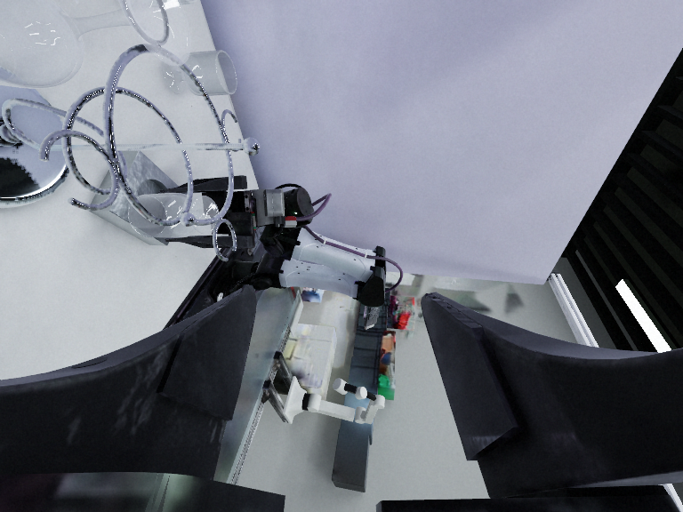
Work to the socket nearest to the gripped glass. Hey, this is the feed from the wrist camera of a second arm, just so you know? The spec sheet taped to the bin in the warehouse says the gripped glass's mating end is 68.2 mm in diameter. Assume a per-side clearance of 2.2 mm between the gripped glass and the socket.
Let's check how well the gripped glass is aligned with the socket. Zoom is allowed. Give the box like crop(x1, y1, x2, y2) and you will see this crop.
crop(100, 160, 250, 310)
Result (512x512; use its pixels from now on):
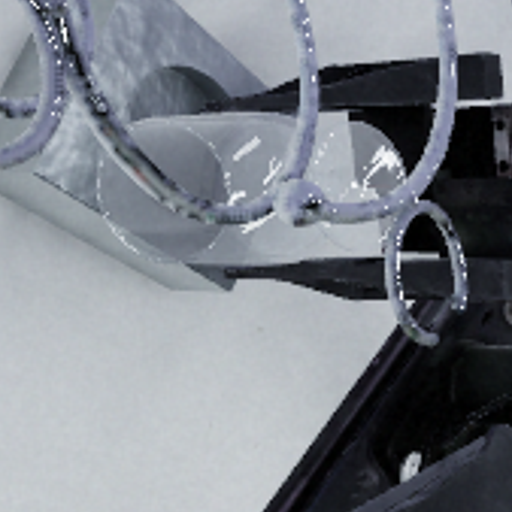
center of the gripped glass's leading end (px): x=168, y=191
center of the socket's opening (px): x=188, y=142
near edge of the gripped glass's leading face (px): x=95, y=192
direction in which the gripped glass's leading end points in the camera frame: [-0.95, -0.02, 0.30]
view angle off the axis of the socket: 46°
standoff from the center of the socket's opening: 5.0 mm
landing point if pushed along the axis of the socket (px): x=159, y=191
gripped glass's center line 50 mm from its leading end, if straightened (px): x=262, y=194
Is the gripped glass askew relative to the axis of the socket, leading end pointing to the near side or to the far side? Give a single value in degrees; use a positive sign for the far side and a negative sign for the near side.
7
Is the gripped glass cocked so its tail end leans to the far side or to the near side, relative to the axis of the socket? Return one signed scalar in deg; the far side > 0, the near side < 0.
-7
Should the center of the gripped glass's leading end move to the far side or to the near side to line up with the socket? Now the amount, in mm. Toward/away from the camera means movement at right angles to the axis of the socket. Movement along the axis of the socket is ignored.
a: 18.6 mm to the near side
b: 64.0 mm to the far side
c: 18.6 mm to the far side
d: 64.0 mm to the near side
c
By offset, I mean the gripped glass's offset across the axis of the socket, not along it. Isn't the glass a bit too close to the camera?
Yes
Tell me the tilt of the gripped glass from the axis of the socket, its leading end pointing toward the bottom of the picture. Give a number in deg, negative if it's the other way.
3
